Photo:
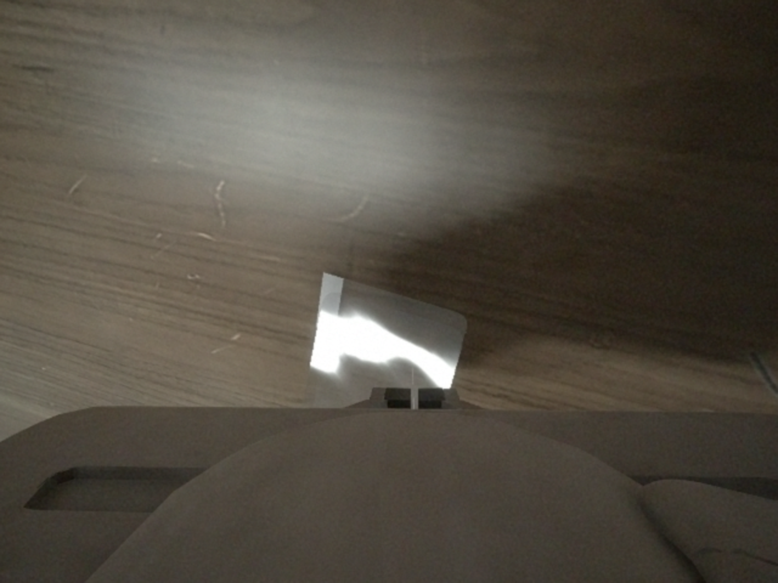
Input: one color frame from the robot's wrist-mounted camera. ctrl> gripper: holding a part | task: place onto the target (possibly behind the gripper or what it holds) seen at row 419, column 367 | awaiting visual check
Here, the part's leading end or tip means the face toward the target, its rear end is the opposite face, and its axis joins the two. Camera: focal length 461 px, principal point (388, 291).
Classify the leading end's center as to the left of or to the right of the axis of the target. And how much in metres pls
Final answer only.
Right, 0.0027 m

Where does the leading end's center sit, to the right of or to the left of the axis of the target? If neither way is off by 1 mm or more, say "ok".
Right

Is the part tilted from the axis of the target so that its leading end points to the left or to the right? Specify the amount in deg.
Right, 4.1 deg

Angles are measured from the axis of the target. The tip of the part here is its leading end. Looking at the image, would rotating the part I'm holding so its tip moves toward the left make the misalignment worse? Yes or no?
No

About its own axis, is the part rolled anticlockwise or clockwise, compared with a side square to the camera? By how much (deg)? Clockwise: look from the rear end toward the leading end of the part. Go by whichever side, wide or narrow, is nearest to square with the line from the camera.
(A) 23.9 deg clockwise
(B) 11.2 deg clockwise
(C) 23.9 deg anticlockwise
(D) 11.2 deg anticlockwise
D

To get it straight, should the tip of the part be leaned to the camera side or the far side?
Lean it 14.2° to the camera side.

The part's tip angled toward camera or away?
away

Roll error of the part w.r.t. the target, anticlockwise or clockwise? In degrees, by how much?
Anticlockwise, 1.1 deg

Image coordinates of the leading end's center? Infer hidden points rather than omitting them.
(356, 462)

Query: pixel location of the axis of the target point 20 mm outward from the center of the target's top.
(354, 450)

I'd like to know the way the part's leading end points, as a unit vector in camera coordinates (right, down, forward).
[0.24, -0.25, 0.94]

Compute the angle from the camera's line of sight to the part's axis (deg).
39.1 deg

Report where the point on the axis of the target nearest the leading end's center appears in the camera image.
(351, 459)

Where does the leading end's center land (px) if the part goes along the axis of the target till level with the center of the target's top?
(372, 422)
